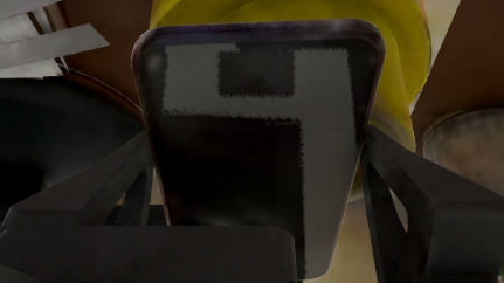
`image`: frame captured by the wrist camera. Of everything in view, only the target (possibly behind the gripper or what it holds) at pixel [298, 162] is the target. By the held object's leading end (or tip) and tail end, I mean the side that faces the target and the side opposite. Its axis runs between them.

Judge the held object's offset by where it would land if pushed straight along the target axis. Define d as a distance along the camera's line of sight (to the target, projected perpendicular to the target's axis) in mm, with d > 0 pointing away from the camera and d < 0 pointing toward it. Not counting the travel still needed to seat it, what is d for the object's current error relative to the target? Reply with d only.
-6.0
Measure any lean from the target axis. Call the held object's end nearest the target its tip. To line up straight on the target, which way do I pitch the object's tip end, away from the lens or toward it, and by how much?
Toward the lens, 7°
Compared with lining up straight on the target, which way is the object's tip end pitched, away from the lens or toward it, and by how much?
Away from the lens, 7°
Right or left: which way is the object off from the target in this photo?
It's off to the left.
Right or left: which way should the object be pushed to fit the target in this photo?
It should be pushed to the right.
